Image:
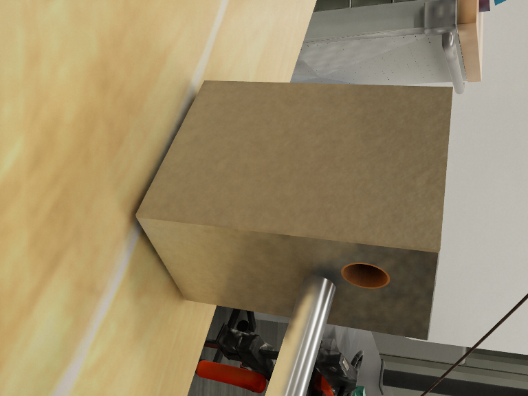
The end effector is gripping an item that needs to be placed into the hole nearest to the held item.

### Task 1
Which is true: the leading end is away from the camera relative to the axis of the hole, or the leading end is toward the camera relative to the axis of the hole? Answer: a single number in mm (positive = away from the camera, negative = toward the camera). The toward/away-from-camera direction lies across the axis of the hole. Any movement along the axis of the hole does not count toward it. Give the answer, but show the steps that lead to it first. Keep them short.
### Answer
Leading end at (319, 282), hole at (365, 276)
Gap along the axis ≈ 2.1 mm
Pushed straight in, it lands at (321, 275)
Its miss has a component of 8.8 px away from the camera
Scale that way ≈ 2.14 px/mm
Offset = 8.8 / 2.14 = 4.1 mm
Answer: 4.1
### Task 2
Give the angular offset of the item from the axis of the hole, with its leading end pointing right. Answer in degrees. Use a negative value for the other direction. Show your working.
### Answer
Leading end at (319, 282)
20 mm back along its center line: (295, 362)
If it were straight, that would be at (301, 363)
The difference has a component of 5.8 px left
At about 4.7 px/mm, that's 5.8 / 4.7 = 1.2 mm
Its rear end leans asin(1.2 / 20) = 3° that way, so its leading end points right
Answer: 3
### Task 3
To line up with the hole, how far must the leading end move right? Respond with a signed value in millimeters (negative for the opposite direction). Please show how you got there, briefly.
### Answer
Leading end at (319, 282), hole at (365, 276)
Gap along the axis ≈ 2.1 mm
Pushed straight in, it lands at (321, 275)
Its miss has a component of 42.7 px left
Scale that way ≈ 4.35 px/mm
Offset = 42.7 / 4.35 = 9.8 mm
Answer: 9.8
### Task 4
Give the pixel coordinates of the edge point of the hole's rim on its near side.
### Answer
(368, 264)
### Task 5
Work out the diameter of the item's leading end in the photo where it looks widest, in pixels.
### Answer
34 px
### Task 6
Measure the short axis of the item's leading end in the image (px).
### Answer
15 px
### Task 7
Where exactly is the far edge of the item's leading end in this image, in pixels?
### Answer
(318, 290)
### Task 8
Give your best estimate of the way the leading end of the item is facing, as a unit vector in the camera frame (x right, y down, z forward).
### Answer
[0.32, -0.76, 0.56]
